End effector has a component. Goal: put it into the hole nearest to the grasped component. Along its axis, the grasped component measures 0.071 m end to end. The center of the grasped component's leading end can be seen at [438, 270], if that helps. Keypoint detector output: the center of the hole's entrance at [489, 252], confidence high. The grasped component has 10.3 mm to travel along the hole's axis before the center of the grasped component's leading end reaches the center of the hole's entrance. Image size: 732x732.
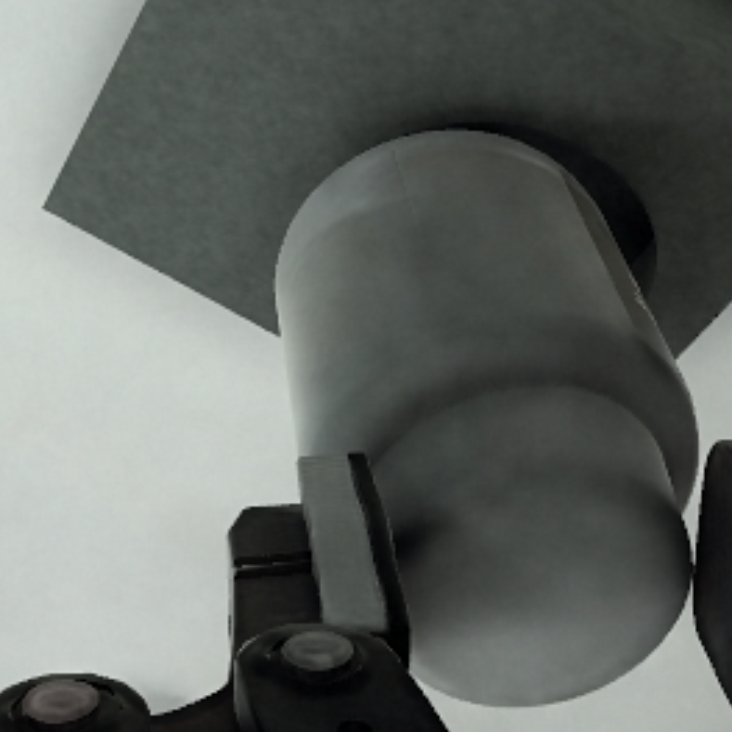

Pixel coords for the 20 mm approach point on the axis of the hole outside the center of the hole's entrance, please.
[468, 341]

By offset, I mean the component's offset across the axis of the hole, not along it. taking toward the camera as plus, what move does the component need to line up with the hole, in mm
-2.7 mm

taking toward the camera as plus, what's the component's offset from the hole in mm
+2.7 mm

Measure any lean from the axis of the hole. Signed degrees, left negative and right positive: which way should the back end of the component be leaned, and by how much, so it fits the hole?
-15°

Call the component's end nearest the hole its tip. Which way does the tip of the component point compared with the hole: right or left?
Left

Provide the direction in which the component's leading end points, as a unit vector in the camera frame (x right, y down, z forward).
[-0.03, -0.49, 0.87]

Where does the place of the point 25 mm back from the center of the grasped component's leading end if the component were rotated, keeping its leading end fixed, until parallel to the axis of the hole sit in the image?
[405, 391]

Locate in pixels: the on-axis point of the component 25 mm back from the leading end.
[467, 360]

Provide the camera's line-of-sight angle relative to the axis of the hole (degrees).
37

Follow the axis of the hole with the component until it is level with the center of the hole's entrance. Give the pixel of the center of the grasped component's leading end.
[450, 226]

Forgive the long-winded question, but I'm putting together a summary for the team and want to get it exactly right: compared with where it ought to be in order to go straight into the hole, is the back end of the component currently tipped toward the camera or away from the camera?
Toward

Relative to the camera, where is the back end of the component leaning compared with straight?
Toward the camera
